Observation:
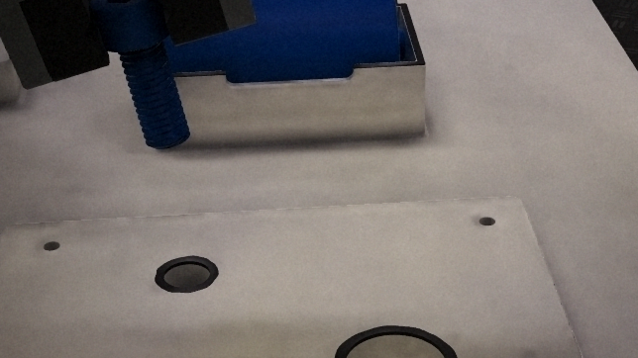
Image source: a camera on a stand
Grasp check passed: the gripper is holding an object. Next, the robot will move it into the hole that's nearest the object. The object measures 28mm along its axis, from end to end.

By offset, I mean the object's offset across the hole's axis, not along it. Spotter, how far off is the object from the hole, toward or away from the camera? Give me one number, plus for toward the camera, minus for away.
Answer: +8.7 mm

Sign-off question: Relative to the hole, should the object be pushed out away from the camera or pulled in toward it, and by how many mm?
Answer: Out away from the camera, 8.7 mm

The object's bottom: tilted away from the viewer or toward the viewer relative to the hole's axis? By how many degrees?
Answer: 3° toward

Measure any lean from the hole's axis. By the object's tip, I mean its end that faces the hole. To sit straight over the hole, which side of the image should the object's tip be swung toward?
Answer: Left

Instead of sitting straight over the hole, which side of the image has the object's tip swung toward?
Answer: Right
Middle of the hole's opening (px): [186, 274]
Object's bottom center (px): [168, 139]
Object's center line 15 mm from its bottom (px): [145, 63]
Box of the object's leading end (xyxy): [146, 128, 190, 150]
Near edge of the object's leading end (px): [169, 149]
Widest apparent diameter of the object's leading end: 46 px
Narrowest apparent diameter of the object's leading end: 19 px
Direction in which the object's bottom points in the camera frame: [0.20, 0.87, 0.46]
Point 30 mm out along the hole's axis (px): [174, 140]
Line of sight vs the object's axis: 65°
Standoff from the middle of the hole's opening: 35.0 mm
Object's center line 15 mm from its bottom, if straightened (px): [161, 62]
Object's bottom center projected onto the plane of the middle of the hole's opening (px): [183, 300]
